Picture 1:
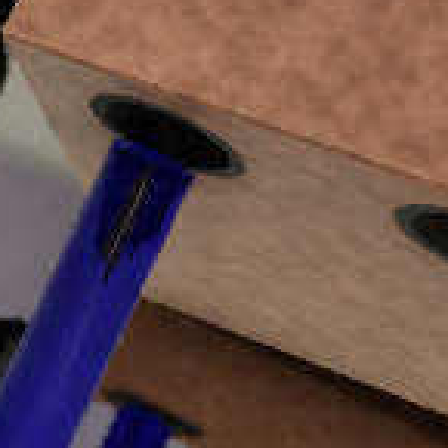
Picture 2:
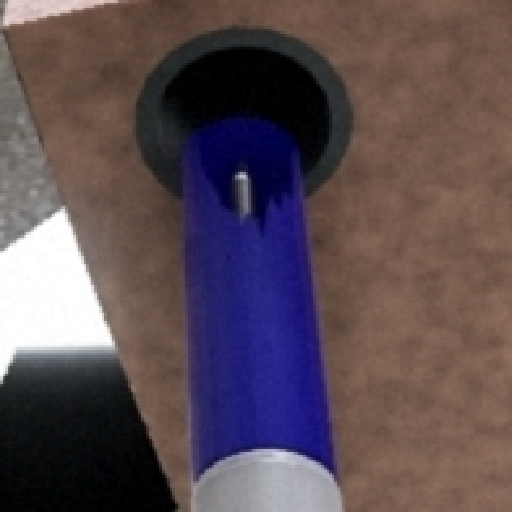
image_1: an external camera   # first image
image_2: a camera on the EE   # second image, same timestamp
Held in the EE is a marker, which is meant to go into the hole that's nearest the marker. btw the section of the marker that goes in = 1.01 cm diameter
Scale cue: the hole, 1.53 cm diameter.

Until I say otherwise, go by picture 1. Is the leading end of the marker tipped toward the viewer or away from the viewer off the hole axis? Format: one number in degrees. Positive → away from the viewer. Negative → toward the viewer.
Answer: -8
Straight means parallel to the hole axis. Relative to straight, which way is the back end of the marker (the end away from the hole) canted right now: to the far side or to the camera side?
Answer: Far side
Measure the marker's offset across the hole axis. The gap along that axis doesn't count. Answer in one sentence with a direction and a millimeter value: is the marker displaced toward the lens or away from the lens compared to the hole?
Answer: It is displaced 2 mm away from the lens.
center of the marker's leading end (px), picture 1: (154, 157)
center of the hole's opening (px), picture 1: (166, 136)
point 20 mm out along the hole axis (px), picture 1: (93, 292)
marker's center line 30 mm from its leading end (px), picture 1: (43, 397)
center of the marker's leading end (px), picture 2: (240, 159)
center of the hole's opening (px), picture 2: (243, 124)
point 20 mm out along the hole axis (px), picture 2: (255, 247)
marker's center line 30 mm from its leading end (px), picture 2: (258, 408)
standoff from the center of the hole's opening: 2 mm
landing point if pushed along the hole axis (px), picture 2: (239, 147)
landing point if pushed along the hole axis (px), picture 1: (162, 141)
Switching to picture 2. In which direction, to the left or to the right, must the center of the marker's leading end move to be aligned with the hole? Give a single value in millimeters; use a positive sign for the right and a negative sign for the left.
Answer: 1
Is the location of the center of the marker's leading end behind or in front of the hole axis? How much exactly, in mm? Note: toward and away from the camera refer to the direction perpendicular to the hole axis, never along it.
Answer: behind, 2 mm
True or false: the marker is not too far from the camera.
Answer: False
